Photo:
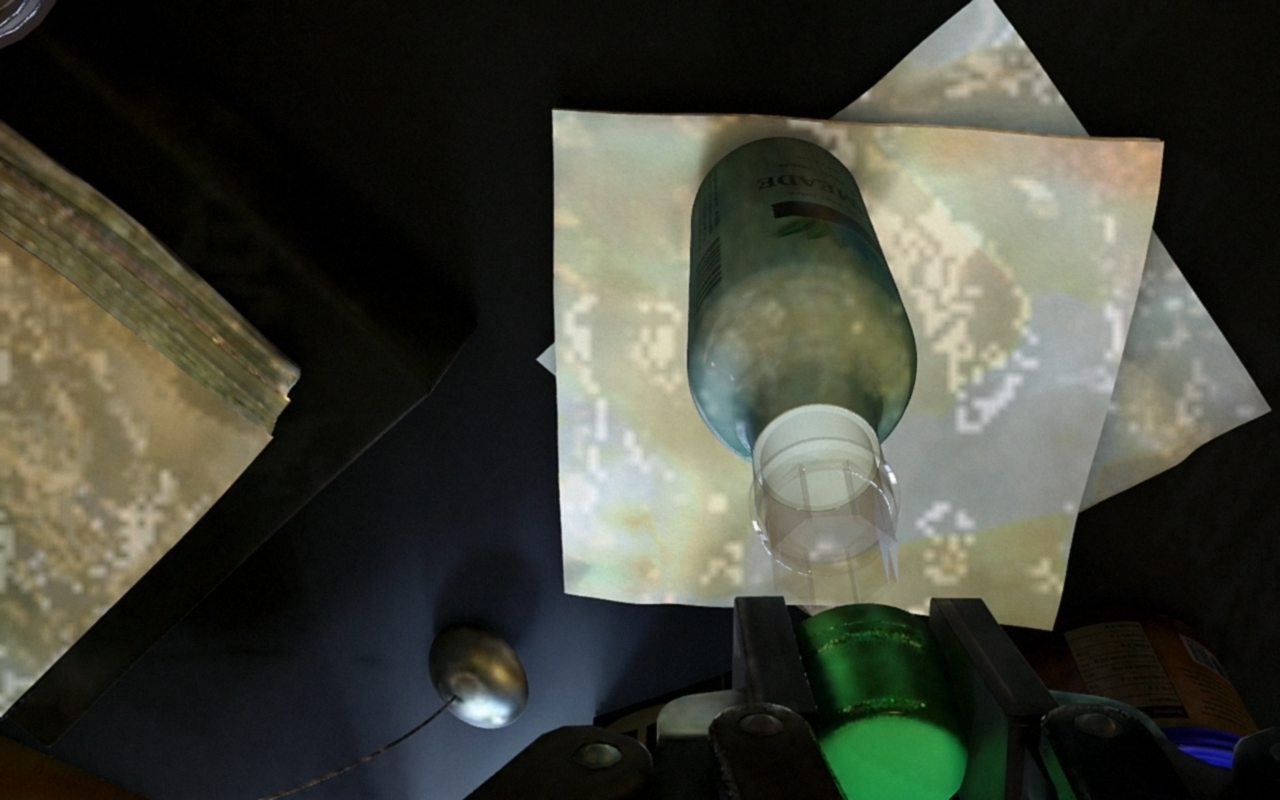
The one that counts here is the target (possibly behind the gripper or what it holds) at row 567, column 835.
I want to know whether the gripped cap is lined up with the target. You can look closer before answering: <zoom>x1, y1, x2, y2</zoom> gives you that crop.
<zoom>630, 360, 1070, 800</zoom>
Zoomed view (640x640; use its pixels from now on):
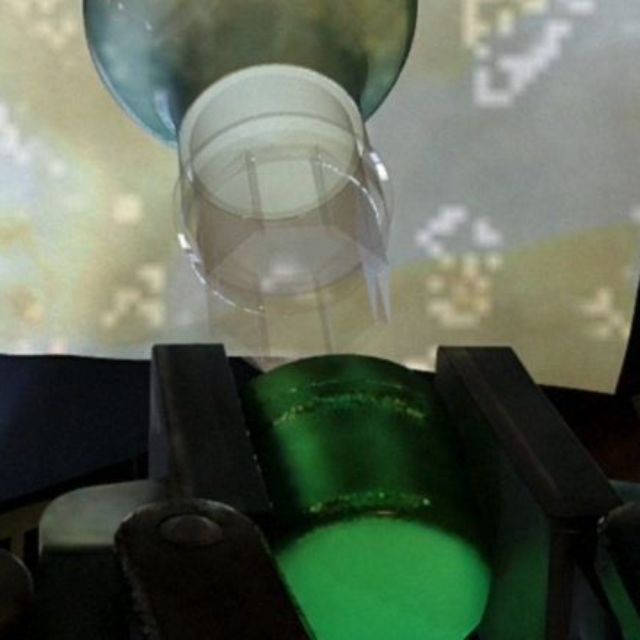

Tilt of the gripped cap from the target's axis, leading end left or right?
Left

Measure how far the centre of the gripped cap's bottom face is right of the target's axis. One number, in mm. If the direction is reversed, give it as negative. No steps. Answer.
0.5

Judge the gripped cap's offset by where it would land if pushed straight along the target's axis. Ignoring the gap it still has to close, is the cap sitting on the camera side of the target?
No

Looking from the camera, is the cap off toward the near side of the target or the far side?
Far side

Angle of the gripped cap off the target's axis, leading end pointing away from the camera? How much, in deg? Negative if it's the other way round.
-4
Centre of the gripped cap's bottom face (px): (328, 442)
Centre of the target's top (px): (299, 301)
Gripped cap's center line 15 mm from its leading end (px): (357, 559)
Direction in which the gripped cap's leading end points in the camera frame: [-0.02, -0.54, 0.84]

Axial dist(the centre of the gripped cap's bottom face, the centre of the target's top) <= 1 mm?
No
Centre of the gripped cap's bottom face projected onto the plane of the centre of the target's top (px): (313, 354)
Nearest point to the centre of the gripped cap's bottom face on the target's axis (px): (313, 386)
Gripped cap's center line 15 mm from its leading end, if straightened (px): (346, 554)
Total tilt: 5°
